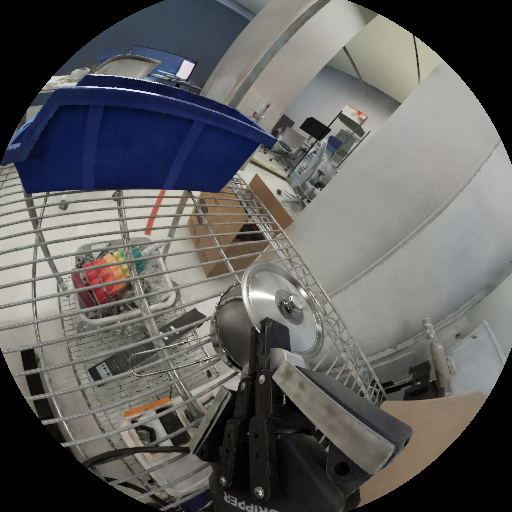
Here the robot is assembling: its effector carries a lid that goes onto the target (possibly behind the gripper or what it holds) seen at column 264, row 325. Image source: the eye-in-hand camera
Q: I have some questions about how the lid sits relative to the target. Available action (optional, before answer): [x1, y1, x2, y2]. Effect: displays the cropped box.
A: [160, 220, 350, 410]
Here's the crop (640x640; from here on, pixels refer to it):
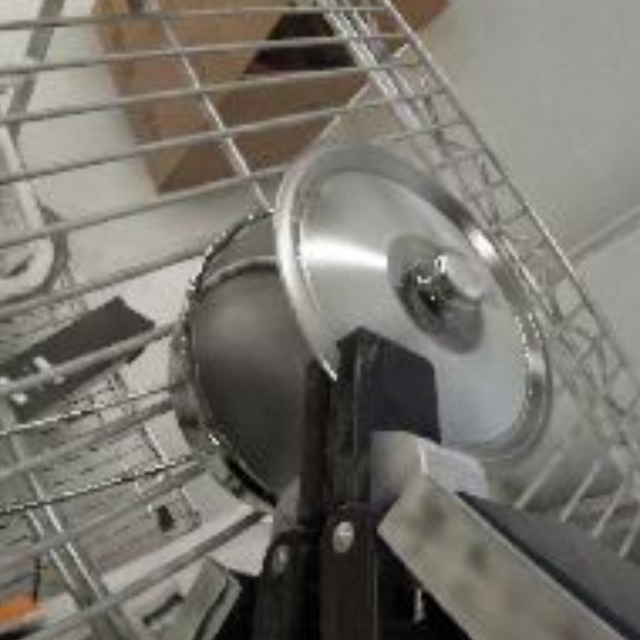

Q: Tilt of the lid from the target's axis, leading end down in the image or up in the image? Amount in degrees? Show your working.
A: Leading end at (425, 300)
10 mm back along its center line: (454, 280)
If it were straight, that would be at (451, 283)
The difference has a component of 1.7 px up in the image
At about 4.02 px/mm, that's 1.7 / 4.02 = 0.4 mm
Its rear end leans asin(0.4 / 10) = 2° that way, so its leading end points down in the image
Answer: Down, 2°

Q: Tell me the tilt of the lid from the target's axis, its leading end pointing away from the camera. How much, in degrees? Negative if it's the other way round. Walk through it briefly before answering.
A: Leading end at (425, 300)
10 mm back along its center line: (454, 280)
If it were straight, that would be at (451, 283)
The difference has a component of 4.3 px away from the camera
At about 2.53 px/mm, that's 4.3 / 2.53 = 1.7 mm
Its rear end leans asin(1.7 / 10) = 10° that way, so its leading end points towards the camera
Answer: -10

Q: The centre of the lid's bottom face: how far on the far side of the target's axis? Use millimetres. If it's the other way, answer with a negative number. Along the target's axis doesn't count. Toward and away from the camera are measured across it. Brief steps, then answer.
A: Leading end at (425, 300), target at (351, 356)
Gap along the axis ≈ 29.1 mm
Pushed straight on, it lands at (359, 340)
Its miss has a component of 14.7 px away from the camera
Scale that way ≈ 2.66 px/mm
Offset = 14.7 / 2.66 = 5.5 mm
Answer: 5.5

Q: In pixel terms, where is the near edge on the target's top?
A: (208, 433)

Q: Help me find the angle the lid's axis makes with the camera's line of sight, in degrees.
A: 59°

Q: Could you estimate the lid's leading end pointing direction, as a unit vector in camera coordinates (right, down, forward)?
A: [-0.62, 0.63, 0.47]

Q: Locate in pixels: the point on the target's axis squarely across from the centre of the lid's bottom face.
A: (419, 318)
